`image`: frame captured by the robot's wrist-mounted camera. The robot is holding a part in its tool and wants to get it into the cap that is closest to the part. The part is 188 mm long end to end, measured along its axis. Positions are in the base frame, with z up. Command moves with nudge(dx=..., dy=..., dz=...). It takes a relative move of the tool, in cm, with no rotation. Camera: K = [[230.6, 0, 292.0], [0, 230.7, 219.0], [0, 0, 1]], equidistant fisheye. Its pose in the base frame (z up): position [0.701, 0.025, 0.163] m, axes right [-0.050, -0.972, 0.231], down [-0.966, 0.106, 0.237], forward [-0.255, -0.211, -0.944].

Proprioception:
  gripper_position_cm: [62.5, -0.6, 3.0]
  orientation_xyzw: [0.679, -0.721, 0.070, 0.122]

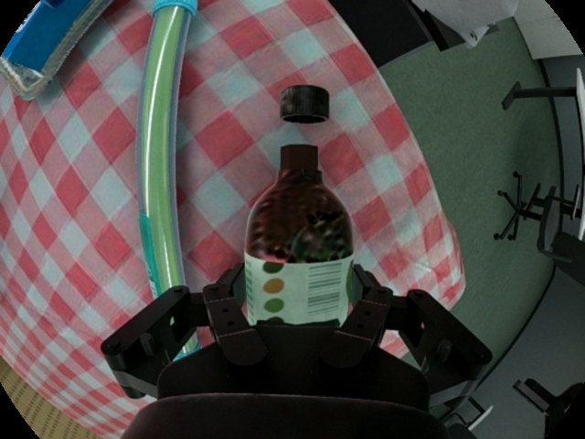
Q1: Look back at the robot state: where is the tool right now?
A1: [62.5, -0.6, 3.0]
